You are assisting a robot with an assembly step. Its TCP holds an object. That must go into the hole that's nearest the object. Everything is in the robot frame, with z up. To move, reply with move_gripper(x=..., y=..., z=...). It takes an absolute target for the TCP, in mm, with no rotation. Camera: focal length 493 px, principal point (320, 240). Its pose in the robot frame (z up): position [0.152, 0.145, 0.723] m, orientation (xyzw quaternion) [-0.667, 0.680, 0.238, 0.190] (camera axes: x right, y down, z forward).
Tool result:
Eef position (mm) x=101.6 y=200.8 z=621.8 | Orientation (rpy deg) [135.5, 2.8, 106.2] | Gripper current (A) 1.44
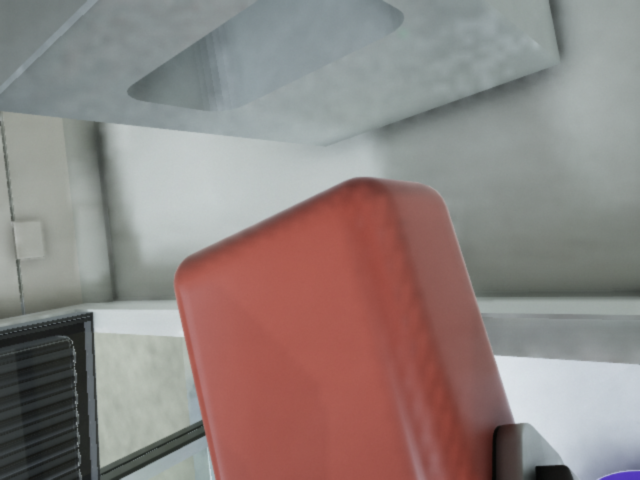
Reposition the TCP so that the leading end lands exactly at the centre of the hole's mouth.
move_gripper(x=139.3, y=208.1, z=624.0)
